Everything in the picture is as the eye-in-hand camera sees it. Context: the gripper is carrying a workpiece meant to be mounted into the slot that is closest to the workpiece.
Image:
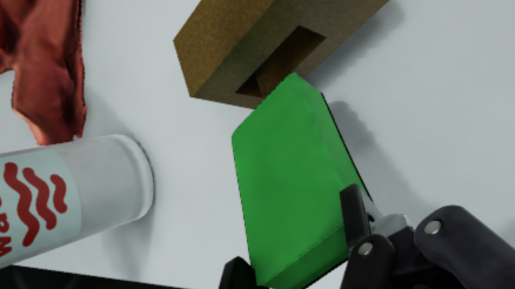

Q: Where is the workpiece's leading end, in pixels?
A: (274, 111)

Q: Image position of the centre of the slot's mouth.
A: (278, 66)

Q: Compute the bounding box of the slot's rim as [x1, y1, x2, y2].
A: [234, 24, 327, 99]

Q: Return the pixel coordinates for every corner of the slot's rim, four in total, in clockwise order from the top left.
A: (298, 24), (327, 37), (262, 99), (234, 92)

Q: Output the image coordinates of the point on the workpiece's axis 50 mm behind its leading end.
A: (292, 171)

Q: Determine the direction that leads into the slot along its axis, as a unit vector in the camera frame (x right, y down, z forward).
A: [-0.32, -0.88, 0.34]

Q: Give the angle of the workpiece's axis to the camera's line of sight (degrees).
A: 36.7 degrees

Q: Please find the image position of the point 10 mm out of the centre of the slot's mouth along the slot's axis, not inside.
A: (284, 80)

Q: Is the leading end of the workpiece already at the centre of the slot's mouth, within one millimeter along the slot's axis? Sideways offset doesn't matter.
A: no

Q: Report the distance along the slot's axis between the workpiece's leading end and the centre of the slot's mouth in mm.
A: 18.5 mm

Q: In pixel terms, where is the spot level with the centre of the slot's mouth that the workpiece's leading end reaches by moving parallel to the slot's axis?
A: (264, 85)

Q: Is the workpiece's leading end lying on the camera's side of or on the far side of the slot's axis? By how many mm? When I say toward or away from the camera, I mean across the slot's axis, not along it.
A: far side, 12.4 mm

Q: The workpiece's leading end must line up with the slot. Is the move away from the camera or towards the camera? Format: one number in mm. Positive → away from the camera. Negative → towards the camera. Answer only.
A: -12.4

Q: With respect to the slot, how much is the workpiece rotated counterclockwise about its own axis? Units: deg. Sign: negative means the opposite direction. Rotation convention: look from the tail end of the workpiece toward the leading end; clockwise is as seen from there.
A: -7.3

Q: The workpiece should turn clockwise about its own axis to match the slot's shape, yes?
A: no

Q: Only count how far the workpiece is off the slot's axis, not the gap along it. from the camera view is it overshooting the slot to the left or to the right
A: to the left

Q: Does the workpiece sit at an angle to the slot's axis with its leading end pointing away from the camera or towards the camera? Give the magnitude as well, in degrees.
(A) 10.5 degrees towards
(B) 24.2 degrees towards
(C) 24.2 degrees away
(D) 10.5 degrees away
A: C

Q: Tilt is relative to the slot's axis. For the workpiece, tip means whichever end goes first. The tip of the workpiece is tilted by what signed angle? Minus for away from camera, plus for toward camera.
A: -24.2°

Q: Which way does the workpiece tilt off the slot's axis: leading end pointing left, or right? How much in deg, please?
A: right, 2.0 degrees

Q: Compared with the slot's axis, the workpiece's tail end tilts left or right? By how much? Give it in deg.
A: left, 2.0 degrees

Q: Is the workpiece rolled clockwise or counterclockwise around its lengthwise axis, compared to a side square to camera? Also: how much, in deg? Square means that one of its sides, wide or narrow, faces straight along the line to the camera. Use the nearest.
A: counterclockwise, 33.4 degrees
